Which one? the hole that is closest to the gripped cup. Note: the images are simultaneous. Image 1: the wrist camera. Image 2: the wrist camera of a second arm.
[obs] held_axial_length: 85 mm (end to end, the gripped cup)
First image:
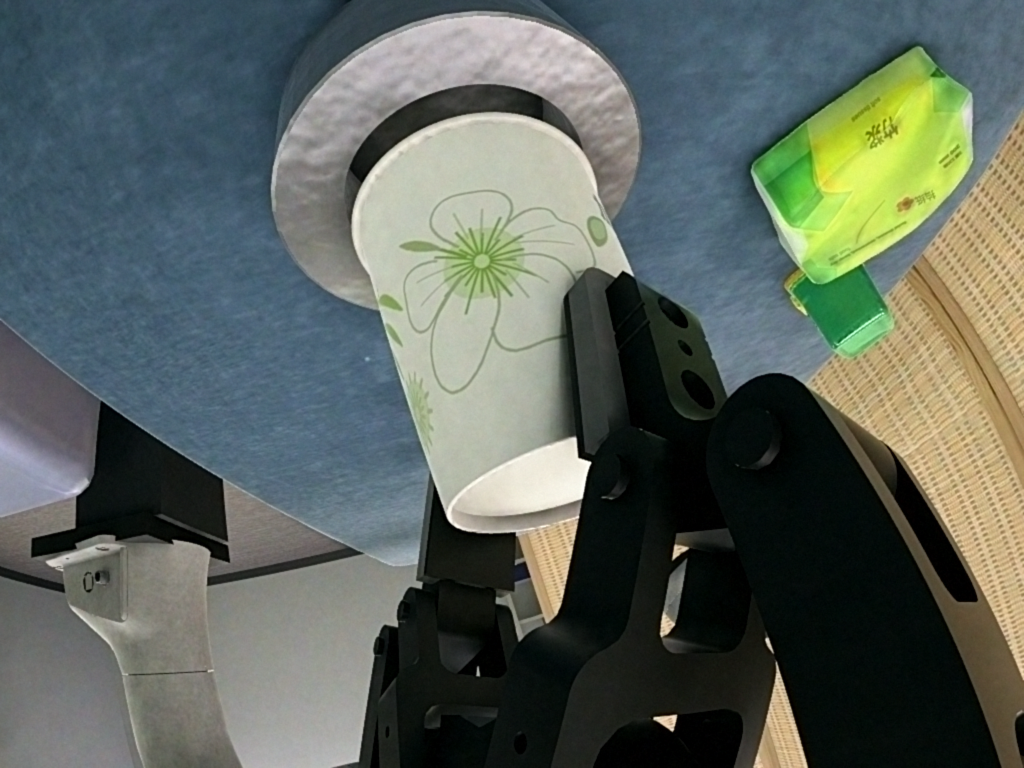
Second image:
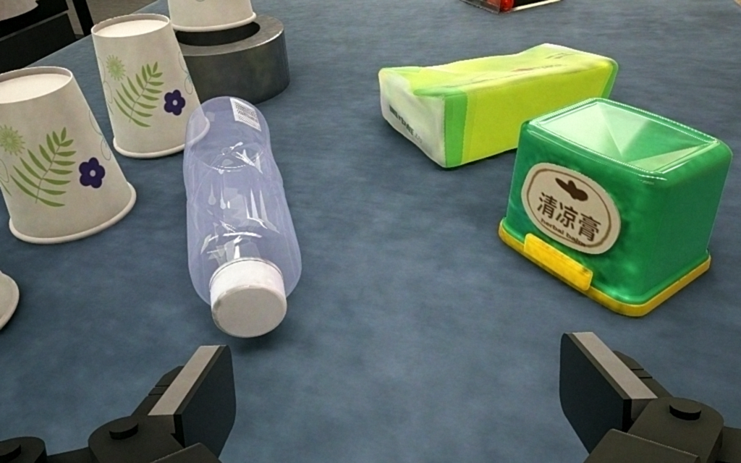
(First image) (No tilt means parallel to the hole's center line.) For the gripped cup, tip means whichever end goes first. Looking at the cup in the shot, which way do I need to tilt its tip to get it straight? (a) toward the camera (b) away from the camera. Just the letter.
a

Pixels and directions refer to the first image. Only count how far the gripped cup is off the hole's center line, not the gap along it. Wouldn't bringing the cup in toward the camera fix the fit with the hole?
Yes

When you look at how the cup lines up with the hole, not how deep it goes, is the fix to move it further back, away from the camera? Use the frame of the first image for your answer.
No

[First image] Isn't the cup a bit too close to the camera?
No
